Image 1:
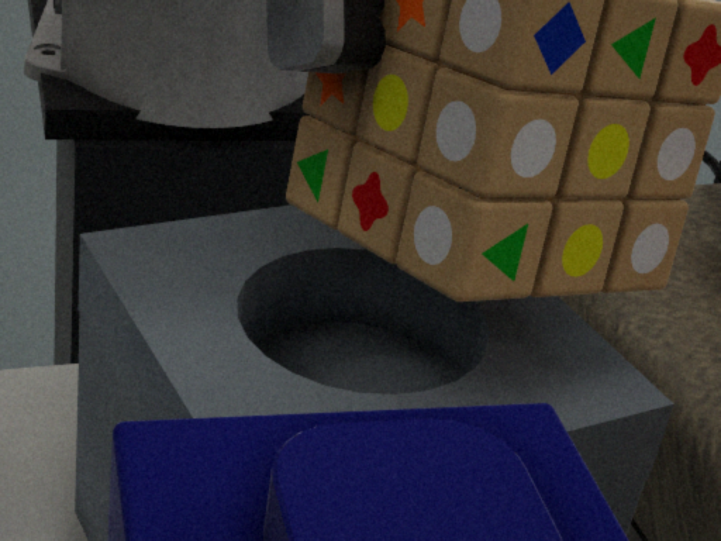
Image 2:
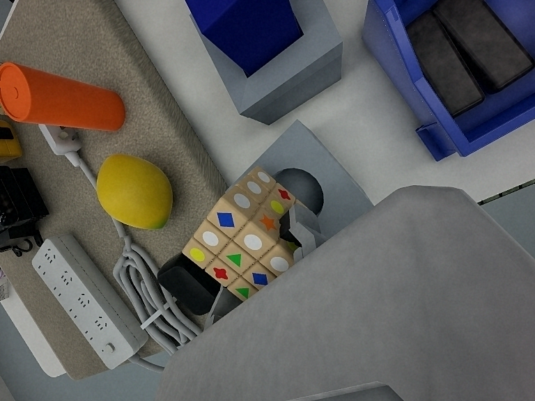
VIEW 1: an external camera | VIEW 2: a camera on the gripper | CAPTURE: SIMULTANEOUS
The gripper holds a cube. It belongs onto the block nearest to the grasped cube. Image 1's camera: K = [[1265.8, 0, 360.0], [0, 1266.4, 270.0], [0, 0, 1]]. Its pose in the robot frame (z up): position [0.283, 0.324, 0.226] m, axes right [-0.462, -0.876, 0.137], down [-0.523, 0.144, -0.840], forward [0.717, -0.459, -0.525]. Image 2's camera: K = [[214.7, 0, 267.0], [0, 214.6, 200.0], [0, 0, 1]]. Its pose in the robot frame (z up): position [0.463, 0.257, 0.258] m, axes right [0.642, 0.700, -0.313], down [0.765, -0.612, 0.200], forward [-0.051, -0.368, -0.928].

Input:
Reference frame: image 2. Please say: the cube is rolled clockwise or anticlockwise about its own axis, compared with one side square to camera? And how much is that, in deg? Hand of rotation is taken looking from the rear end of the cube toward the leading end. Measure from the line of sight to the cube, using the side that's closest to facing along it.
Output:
Clockwise, 9°
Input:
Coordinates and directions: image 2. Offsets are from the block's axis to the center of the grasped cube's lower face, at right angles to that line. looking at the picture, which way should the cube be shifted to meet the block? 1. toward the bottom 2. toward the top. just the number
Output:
2
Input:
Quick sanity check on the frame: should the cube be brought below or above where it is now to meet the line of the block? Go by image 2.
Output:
Above
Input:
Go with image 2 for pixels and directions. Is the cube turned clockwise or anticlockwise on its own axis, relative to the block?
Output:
Anticlockwise
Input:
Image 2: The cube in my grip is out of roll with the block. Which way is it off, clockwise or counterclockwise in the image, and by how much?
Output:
Counterclockwise, by 6°.
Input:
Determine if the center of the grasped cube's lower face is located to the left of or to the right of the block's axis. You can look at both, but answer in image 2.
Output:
Left
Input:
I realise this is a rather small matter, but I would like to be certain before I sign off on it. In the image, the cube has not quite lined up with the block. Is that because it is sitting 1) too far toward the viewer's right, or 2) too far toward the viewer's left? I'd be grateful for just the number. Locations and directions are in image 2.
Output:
2
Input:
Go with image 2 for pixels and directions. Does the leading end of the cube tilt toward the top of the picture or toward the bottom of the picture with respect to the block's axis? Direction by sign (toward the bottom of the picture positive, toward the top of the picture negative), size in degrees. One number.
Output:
-14
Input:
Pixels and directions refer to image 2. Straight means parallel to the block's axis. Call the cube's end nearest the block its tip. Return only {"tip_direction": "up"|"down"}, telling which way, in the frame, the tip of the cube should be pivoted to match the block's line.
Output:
{"tip_direction": "down"}
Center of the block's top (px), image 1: (364, 315)
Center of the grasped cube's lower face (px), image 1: (471, 247)
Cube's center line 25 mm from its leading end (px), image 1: (499, 128)
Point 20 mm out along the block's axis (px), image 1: (377, 232)
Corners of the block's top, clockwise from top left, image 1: (79, 232), (439, 184), (675, 405), (248, 513)
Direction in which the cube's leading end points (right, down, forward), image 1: [-0.19, 0.93, 0.30]
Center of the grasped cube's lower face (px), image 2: (265, 212)
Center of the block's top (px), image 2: (292, 199)
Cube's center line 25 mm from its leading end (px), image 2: (254, 229)
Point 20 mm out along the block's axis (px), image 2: (286, 204)
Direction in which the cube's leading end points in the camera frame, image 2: [0.30, -0.44, 0.85]
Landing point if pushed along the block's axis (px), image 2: (271, 207)
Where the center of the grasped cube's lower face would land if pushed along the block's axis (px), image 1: (457, 315)
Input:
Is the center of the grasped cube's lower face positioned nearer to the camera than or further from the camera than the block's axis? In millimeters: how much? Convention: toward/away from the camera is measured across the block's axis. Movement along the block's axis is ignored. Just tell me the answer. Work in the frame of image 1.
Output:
Further, 6 mm
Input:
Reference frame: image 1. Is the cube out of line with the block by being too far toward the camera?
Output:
No
